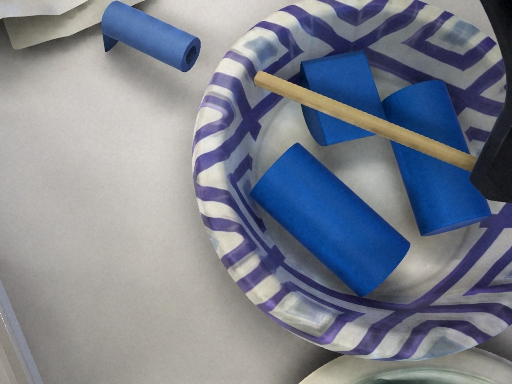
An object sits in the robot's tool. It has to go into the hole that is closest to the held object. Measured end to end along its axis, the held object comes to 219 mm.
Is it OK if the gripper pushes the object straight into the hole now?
No. Tilt the object's rear end 2.9 degrees toward the bottom of the picture and 6.2 degrees away from the viewer, pivoting on its leading end. Move the object 3 mm toward the bottom of the picture and 7 mm away from the viewer. Then push it straight in.
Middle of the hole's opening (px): [191, 55]
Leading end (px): [257, 77]
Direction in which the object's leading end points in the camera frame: [-0.86, -0.41, 0.31]
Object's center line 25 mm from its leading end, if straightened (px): [315, 105]
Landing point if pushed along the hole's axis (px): [188, 45]
